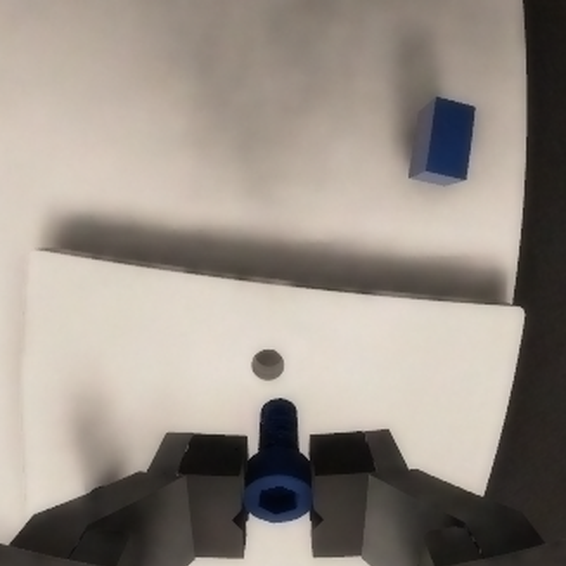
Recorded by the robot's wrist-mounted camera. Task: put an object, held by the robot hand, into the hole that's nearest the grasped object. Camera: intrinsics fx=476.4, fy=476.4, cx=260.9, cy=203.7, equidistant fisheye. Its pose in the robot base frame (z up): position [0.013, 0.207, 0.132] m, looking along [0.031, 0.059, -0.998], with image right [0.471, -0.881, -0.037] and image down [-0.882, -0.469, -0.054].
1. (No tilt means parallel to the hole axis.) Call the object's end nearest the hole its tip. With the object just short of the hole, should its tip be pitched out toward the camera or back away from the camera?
Back away from the camera
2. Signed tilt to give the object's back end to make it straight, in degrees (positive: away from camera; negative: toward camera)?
-12.7°
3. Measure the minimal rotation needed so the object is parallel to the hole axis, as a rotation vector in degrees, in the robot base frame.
[-6, 11, 0]
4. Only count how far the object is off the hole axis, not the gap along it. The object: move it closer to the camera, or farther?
Closer
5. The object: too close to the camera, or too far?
Too far
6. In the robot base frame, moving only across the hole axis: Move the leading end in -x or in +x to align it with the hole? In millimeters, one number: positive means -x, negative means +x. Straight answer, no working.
-1
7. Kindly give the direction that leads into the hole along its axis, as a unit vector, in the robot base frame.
[0.00, 0.00, -1.00]
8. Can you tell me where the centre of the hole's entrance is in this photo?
(267,365)
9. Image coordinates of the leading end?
(278,411)
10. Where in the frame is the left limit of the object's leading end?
(260,411)
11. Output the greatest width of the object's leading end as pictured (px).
37 px
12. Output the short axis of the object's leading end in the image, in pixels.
29 px
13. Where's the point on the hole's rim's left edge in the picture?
(251,364)
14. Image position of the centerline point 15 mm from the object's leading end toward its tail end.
(278,453)
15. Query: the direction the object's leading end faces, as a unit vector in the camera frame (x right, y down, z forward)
[0.03, -0.17, 0.99]
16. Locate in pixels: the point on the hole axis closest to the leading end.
(264,400)
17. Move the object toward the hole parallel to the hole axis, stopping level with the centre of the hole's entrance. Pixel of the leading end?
(279,373)
